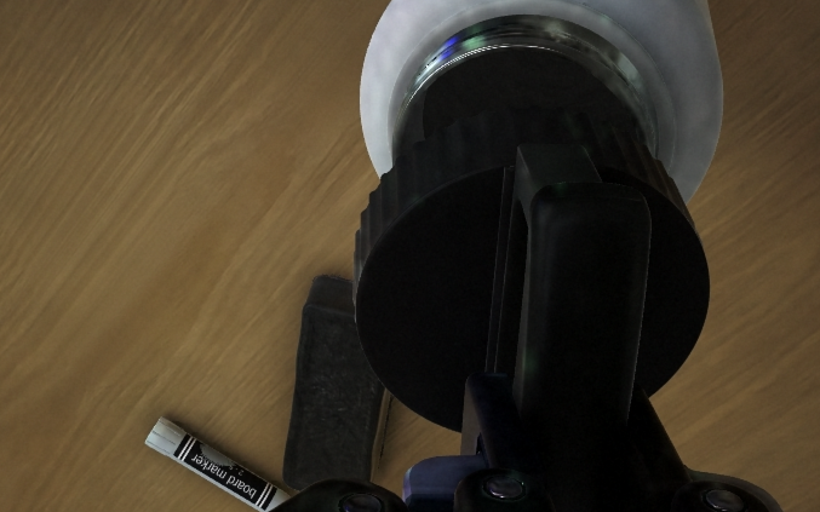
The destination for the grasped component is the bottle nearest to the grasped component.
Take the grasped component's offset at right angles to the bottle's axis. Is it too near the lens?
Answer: No
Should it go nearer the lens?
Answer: Yes
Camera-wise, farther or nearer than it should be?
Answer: Farther
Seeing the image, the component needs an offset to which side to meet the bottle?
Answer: The left
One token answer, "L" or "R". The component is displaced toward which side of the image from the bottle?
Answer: R
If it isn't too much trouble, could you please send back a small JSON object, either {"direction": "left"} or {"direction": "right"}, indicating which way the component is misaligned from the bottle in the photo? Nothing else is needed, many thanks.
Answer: {"direction": "right"}
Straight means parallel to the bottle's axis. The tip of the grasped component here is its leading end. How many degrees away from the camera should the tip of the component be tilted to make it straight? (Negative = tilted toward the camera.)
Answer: 3.2°
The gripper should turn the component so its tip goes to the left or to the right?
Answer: So the tip goes to the right.
